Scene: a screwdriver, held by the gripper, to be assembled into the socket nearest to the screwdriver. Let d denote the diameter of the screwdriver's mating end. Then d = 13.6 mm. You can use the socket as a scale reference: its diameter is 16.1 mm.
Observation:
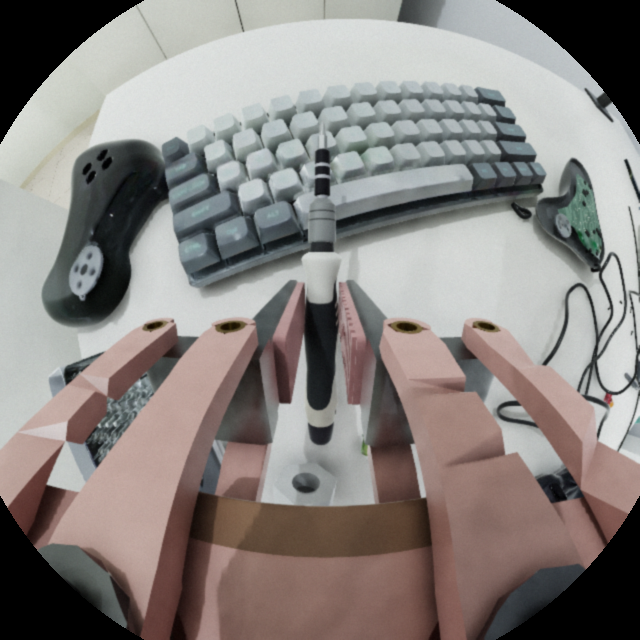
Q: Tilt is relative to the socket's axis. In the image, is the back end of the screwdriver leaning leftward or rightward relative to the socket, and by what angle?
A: Leftward, 4°

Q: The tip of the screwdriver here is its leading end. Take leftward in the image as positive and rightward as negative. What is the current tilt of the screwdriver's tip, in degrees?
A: -4°

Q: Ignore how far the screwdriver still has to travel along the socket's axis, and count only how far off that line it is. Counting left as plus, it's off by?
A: -5.8 mm

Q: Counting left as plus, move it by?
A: 5.8 mm

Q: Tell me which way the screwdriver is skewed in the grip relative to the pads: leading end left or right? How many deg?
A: 0 degrees

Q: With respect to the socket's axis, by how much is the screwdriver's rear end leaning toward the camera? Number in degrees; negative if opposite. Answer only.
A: 1

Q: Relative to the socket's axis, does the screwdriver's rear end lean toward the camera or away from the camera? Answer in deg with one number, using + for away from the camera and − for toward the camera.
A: -1

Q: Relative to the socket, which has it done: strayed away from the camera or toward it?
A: away

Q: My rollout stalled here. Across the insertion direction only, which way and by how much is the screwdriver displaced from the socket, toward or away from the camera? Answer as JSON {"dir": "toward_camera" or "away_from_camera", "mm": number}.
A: {"dir": "away_from_camera", "mm": 8.2}
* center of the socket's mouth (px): x=305, y=482
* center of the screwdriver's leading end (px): x=320, y=441
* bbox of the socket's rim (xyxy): [291, 472, 319, 492]
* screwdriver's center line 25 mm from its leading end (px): x=320, y=402
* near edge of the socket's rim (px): x=304, y=492
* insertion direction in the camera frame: [-0.08, 0.97, 0.21]
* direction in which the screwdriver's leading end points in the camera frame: [-0.01, 0.97, 0.23]
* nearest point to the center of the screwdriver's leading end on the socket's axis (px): x=308, y=450
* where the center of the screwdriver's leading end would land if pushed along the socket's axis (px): x=317, y=473
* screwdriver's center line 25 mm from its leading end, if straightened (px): x=324, y=402
